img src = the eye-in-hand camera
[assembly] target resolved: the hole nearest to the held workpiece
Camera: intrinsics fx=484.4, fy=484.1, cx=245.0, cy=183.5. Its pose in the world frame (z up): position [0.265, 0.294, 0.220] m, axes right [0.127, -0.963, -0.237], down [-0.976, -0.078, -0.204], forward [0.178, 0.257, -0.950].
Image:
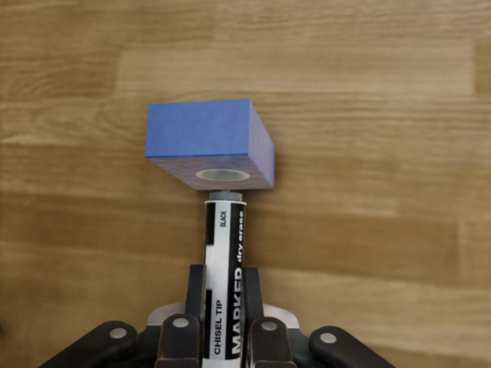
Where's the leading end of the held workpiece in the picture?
[226, 187]
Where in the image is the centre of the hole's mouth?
[222, 175]
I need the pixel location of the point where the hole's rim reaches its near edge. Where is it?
[222, 170]
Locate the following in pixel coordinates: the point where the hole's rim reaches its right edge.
[245, 176]
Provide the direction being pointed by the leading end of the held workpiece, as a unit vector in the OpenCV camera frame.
[0.03, -0.99, 0.14]
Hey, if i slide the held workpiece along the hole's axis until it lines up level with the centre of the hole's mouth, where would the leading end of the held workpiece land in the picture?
[226, 178]
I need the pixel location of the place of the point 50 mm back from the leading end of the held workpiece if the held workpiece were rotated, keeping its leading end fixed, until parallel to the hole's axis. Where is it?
[221, 308]
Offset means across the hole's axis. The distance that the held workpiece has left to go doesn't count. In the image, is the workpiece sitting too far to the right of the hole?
Yes
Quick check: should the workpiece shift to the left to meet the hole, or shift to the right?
It should shift to the left.
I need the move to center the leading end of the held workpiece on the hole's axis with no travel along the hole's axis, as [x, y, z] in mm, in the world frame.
[0.0, -0.3, 6.5]
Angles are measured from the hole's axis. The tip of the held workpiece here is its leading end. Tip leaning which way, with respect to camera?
Toward the camera.
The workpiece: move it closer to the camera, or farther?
Closer
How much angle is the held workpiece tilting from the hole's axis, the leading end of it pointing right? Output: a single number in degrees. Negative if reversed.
0
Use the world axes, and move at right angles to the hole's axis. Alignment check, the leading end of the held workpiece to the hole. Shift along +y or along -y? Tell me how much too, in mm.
0 mm
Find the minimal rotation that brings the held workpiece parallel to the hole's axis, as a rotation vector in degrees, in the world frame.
[0, 3, 1]
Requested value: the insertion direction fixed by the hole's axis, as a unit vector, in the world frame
[0.99, 0.10, 0.00]
